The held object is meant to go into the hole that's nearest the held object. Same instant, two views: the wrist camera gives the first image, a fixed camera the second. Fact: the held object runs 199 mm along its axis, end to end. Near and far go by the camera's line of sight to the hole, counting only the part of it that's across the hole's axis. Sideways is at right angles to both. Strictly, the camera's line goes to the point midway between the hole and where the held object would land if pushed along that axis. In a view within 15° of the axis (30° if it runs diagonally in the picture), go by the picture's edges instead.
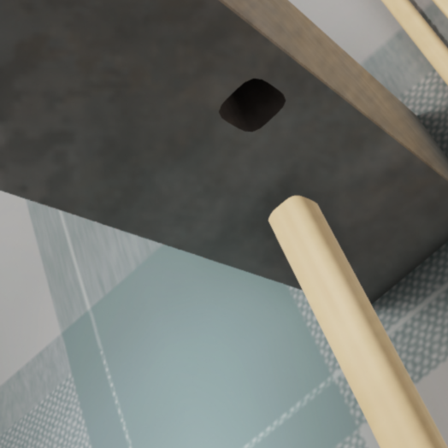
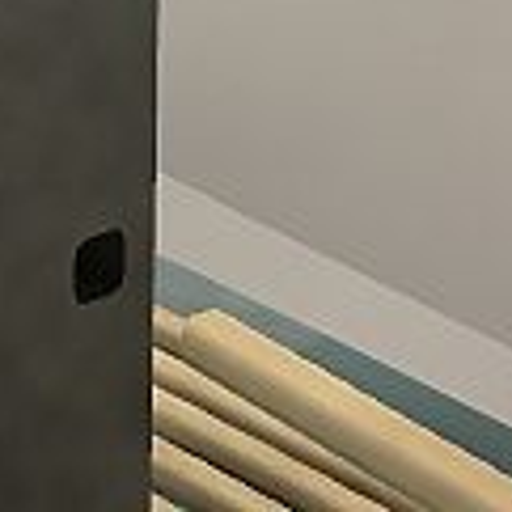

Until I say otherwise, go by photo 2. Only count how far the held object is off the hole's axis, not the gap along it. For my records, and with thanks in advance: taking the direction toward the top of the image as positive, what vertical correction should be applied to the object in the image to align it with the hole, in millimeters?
+2.0 mm
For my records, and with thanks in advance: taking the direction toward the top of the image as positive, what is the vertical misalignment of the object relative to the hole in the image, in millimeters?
-2.0 mm
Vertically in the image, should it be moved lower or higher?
Higher
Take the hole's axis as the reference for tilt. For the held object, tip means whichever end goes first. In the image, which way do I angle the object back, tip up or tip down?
Tip down
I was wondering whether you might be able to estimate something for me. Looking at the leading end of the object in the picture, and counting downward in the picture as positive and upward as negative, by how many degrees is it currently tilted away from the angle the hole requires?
-4°
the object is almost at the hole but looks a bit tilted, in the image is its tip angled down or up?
its tip is angled up.
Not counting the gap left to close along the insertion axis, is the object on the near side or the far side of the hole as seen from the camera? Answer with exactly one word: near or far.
near
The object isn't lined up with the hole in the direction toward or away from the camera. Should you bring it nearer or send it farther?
Farther
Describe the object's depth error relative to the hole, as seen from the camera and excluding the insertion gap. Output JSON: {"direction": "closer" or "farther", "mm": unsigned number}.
{"direction": "closer", "mm": 1.7}
